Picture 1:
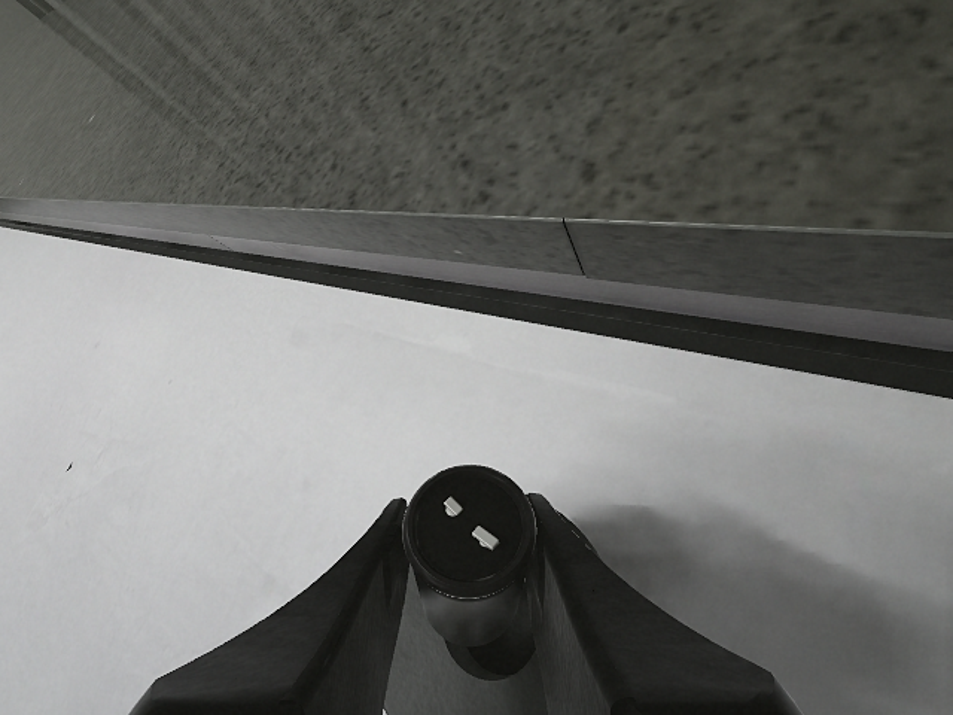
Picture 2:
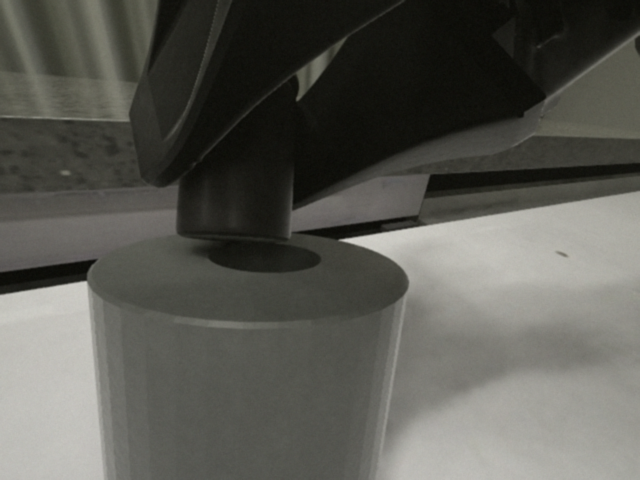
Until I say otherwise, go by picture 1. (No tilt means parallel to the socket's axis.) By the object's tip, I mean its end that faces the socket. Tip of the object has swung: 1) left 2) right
1
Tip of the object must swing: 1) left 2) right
2
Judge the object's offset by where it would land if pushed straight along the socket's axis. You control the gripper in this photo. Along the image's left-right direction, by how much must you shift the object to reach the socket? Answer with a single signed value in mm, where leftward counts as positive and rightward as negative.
-5.0 mm
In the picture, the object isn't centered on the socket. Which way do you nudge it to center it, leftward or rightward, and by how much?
Rightward, 5.0 mm
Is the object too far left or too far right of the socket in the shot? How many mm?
Left, 5.0 mm
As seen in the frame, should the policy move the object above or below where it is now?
Below
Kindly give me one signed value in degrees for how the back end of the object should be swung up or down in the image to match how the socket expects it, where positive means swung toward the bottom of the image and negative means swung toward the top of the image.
+11°
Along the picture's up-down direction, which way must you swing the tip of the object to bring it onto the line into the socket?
Upward
